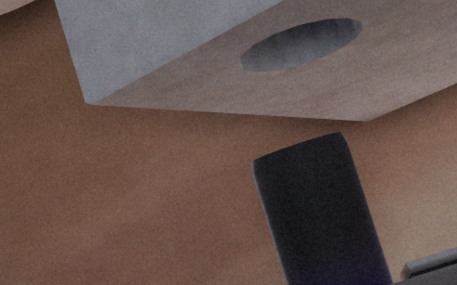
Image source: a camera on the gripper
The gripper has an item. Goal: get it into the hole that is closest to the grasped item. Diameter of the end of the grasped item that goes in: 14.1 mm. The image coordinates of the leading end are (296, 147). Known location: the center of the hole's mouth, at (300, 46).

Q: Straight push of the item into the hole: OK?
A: No. Tilt the item's rear end 7° towards the camera, pivoting on its leading end. Shift the item 5 mm right. Then push it straight in.
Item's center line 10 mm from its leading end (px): (319, 216)
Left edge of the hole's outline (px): (238, 65)
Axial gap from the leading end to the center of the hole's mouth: 13 mm
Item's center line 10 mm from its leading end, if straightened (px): (318, 216)
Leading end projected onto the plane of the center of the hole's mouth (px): (268, 56)
